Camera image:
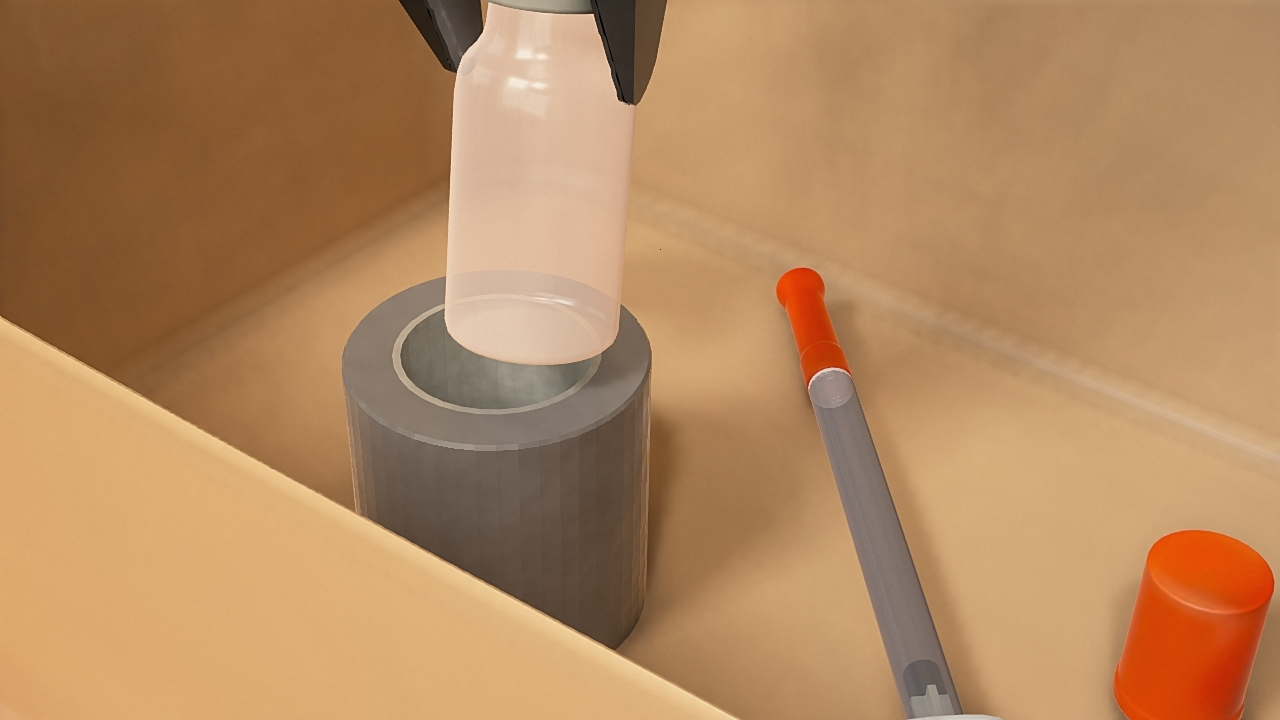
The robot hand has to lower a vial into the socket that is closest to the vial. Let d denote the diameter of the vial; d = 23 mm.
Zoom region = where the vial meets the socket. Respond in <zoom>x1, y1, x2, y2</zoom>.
<zoom>210, 0, 840, 630</zoom>
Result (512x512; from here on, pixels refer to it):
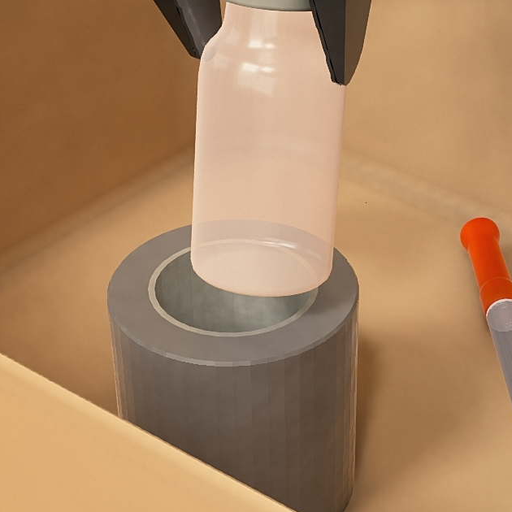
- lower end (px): (261, 272)
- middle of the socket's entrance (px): (233, 285)
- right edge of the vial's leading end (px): (330, 275)
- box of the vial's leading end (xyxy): [190, 247, 330, 300]
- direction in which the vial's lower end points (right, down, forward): [-0.08, 0.92, 0.39]
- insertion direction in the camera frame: [-0.02, 0.81, 0.58]
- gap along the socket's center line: 4 mm
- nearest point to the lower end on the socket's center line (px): (232, 265)
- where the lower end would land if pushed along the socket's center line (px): (261, 292)
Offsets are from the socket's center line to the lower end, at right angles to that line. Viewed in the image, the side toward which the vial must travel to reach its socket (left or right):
Left
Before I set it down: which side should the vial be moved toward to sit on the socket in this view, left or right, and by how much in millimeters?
Left, 5 millimeters
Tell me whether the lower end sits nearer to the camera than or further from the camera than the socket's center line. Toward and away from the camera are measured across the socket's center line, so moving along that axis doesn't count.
nearer
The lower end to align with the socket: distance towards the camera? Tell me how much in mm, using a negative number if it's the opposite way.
-2
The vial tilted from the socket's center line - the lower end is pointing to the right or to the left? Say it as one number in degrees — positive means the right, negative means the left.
-5
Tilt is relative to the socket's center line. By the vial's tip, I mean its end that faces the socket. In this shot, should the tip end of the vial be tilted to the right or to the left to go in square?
It should be tilted to the right.
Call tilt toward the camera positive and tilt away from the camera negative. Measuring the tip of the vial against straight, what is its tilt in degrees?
+12°
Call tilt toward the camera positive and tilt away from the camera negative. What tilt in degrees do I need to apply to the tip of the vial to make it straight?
-12°
